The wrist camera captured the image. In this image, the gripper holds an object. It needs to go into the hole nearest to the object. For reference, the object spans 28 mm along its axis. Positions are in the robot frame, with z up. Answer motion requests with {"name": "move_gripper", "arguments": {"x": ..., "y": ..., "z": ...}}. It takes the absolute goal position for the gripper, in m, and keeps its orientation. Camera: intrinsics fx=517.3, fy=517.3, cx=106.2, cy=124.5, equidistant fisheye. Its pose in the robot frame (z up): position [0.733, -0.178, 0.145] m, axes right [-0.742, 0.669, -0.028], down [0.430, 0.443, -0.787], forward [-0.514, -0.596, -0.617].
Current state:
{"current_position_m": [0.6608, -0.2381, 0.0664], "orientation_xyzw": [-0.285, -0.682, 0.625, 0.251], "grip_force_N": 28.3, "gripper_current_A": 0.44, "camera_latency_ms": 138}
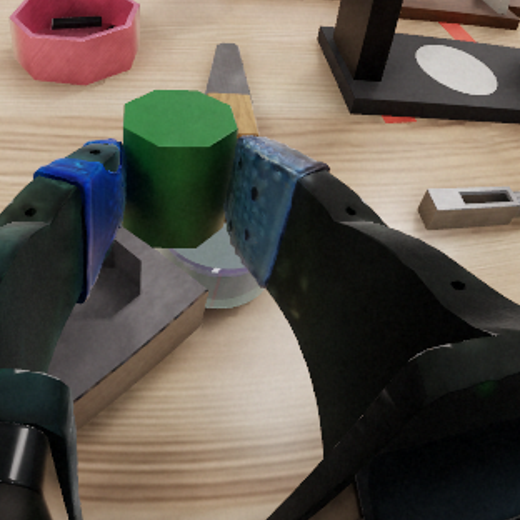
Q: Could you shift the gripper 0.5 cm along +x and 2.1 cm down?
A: {"name": "move_gripper", "arguments": {"x": 0.6658, "y": -0.2381, "z": 0.0454}}
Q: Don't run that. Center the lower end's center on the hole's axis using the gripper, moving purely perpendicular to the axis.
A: {"name": "move_gripper", "arguments": {"x": 0.6745, "y": -0.2548, "z": 0.0664}}
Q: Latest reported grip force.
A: 28.3 N
